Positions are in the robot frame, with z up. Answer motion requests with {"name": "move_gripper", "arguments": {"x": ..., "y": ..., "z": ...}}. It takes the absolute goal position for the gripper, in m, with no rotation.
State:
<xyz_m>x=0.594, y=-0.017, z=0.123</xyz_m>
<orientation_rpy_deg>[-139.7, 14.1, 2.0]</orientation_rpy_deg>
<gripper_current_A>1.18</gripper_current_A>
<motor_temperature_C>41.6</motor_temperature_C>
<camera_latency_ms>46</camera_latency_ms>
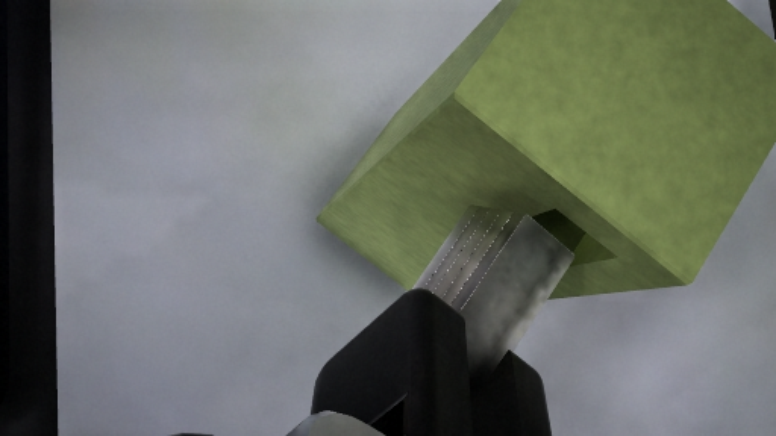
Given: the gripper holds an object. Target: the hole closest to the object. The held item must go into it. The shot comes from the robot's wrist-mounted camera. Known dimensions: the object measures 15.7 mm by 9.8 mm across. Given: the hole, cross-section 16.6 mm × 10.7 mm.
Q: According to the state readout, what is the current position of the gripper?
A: x=0.594, y=-0.017, z=0.123
